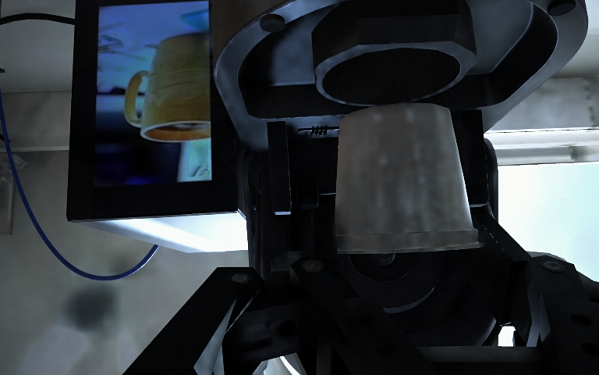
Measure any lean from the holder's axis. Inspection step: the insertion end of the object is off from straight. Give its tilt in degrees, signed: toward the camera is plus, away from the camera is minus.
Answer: 6°
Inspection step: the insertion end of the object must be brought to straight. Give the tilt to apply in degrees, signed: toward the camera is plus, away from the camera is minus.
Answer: -6°
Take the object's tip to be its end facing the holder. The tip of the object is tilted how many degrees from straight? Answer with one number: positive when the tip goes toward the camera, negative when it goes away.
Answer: +6°
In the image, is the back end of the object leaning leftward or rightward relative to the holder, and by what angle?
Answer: Leftward, 2°
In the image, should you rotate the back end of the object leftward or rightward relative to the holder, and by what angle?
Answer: Rightward, 2°
